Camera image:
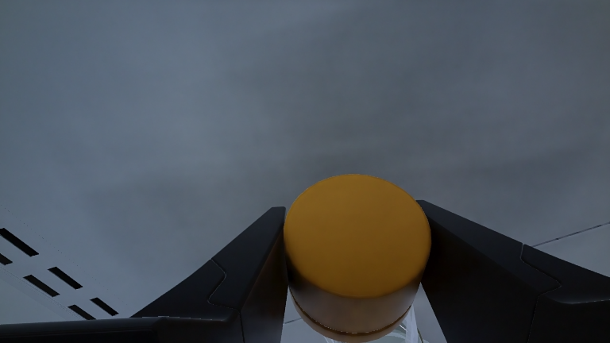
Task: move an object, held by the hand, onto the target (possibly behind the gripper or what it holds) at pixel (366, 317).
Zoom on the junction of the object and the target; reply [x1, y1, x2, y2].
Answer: [260, 133, 470, 343]
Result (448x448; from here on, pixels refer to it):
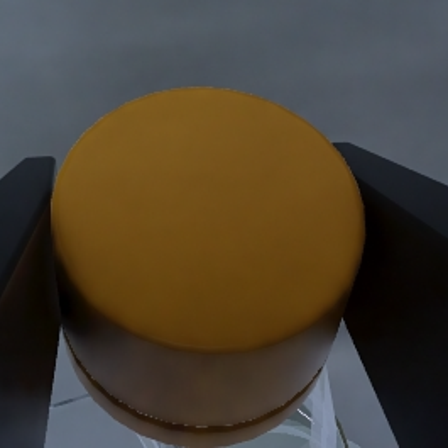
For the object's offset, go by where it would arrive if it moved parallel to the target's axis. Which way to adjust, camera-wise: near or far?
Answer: Near.
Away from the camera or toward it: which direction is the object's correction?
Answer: Toward the camera.
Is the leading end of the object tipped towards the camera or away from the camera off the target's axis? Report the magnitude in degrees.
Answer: Away, 6.7°
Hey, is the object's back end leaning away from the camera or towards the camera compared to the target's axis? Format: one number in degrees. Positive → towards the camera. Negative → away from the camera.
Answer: 6.7
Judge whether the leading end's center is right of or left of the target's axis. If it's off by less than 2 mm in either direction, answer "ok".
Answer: ok
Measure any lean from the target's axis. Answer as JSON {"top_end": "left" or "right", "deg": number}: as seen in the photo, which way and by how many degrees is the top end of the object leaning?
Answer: {"top_end": "right", "deg": 12.1}
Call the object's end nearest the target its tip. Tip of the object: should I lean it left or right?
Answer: Right.
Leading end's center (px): [193, 313]
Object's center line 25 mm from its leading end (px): [206, 204]
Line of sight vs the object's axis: 26.6°
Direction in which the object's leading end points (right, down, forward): [0.04, 0.67, 0.74]
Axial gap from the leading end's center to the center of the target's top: 17.3 mm
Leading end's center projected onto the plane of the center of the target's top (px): [216, 374]
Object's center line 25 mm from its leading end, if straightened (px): [150, 197]
